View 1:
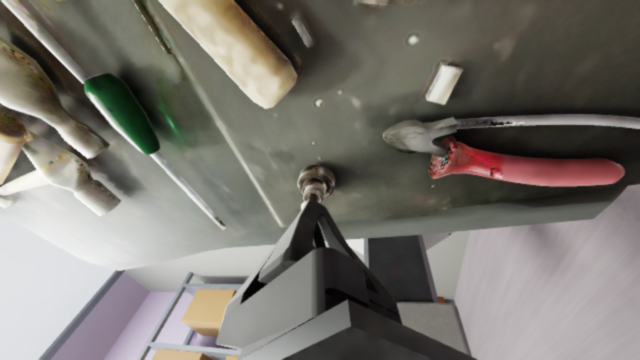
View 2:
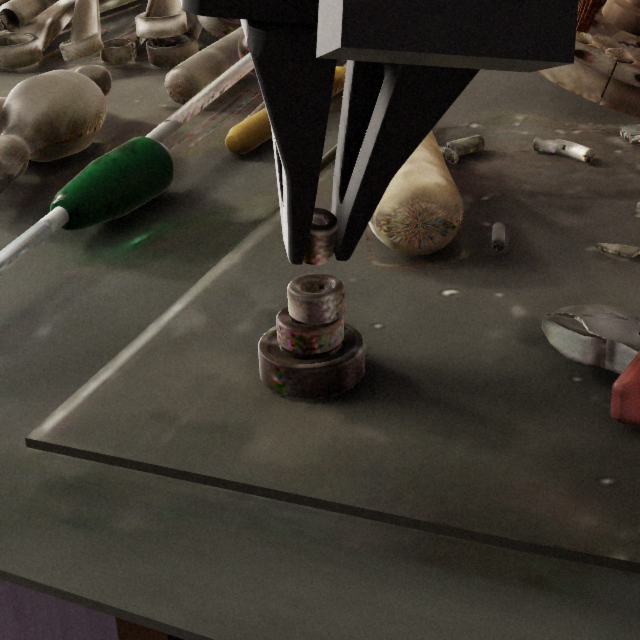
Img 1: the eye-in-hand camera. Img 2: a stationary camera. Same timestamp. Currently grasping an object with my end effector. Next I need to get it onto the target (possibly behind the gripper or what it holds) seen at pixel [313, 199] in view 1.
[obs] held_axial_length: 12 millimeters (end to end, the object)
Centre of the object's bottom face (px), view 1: (308, 204)

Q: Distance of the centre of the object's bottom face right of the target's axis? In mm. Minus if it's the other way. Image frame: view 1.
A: -2.4
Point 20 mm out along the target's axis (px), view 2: (312, 217)

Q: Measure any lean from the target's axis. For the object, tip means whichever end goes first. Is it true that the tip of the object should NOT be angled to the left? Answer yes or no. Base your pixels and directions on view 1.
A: yes

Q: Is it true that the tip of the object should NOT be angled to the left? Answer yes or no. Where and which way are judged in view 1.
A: yes
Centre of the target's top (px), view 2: (315, 283)
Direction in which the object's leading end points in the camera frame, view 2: [-0.14, 0.75, 0.65]
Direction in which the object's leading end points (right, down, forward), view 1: [-0.16, -0.67, 0.72]
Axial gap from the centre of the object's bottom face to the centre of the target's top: 7.9 mm
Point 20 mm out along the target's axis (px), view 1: (308, 219)
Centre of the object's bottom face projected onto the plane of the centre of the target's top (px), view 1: (310, 197)

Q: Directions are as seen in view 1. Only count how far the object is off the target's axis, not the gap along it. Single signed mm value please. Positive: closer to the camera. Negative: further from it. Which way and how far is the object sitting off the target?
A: 1.4

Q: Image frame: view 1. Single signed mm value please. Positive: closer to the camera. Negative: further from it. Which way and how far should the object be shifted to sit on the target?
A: -1.4
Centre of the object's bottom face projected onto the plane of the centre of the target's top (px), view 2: (314, 279)

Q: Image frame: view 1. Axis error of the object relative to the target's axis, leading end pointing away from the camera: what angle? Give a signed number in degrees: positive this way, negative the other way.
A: -0.4
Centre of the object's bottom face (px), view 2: (312, 254)
